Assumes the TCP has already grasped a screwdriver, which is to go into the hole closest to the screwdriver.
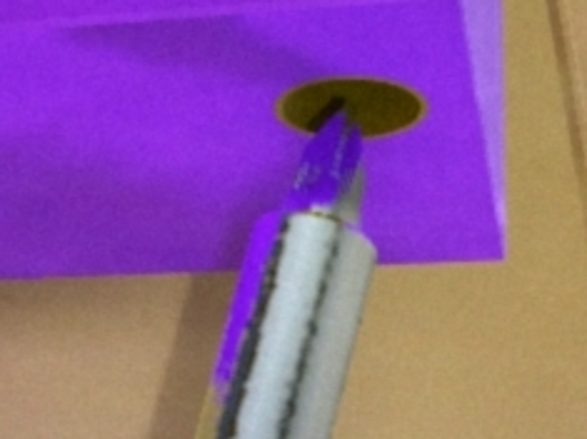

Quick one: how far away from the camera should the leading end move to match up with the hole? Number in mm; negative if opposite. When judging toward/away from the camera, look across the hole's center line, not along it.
3.4
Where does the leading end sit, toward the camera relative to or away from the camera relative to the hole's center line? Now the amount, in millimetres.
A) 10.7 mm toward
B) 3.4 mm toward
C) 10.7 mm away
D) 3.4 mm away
B
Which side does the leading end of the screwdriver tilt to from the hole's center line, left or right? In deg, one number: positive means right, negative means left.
12
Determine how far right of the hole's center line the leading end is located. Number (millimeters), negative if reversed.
0.0
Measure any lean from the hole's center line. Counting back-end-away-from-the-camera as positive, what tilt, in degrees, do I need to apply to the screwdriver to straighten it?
4 degrees
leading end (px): (351, 107)
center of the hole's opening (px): (350, 109)
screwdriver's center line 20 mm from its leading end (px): (288, 346)
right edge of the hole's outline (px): (421, 109)
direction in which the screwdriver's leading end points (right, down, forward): [0.26, -0.91, 0.33]
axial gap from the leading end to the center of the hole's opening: 1.4 mm
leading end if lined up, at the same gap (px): (350, 125)
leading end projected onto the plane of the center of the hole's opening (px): (351, 90)
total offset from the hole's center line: 3.4 mm
